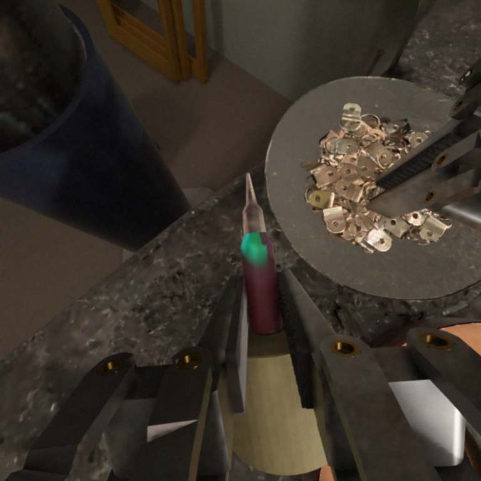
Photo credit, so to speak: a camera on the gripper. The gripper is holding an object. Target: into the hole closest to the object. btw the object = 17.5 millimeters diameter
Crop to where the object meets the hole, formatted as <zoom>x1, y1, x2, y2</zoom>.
<zoom>190, 190, 390, 390</zoom>
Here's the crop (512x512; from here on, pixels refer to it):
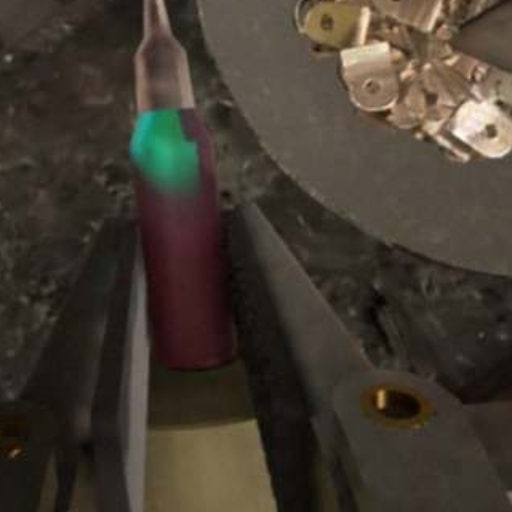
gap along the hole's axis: 3.2 mm
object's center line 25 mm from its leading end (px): [181, 234]
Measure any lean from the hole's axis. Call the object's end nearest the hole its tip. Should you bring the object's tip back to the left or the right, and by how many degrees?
The right, 3°
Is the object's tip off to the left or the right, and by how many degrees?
The left, 3°
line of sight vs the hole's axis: 71°
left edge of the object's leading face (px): [154, 358]
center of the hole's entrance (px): [204, 353]
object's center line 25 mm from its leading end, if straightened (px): [174, 235]
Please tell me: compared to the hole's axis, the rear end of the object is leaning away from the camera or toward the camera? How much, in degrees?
0°
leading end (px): [195, 354]
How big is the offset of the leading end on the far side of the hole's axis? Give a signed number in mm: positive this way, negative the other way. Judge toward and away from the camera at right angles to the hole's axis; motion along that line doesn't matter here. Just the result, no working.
-8.7
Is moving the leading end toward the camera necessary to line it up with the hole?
no
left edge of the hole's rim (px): [160, 360]
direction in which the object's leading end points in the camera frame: [0.12, 0.99, -0.04]
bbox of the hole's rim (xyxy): [160, 337, 248, 371]
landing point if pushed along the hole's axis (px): [198, 369]
